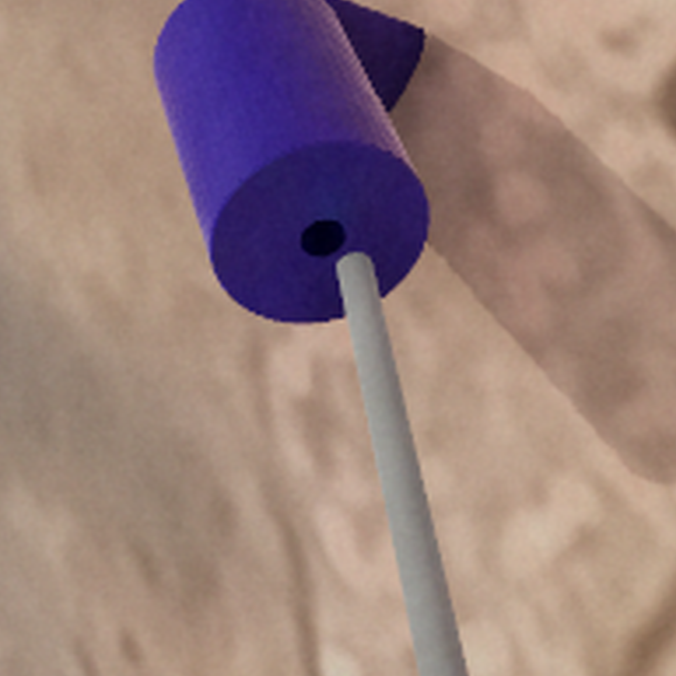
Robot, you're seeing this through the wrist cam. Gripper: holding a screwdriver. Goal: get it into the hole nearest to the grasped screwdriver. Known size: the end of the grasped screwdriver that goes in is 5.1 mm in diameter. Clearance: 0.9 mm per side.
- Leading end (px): (354, 267)
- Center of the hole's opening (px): (323, 238)
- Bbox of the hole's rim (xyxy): [300, 219, 346, 257]
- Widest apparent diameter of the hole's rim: 47 px
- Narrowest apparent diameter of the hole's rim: 36 px
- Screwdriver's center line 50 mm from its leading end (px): (410, 521)
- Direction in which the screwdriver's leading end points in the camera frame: [-0.20, -0.63, 0.75]
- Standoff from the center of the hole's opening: 8.1 mm
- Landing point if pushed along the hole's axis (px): (340, 234)
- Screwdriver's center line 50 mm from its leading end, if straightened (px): (462, 520)
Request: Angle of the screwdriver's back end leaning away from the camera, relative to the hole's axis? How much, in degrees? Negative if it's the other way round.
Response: -4
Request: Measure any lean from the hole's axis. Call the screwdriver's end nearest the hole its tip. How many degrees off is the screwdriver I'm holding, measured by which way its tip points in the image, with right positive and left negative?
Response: 7°
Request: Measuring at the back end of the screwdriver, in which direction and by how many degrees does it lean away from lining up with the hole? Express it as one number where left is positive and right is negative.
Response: +7°
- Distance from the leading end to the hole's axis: 2.7 mm
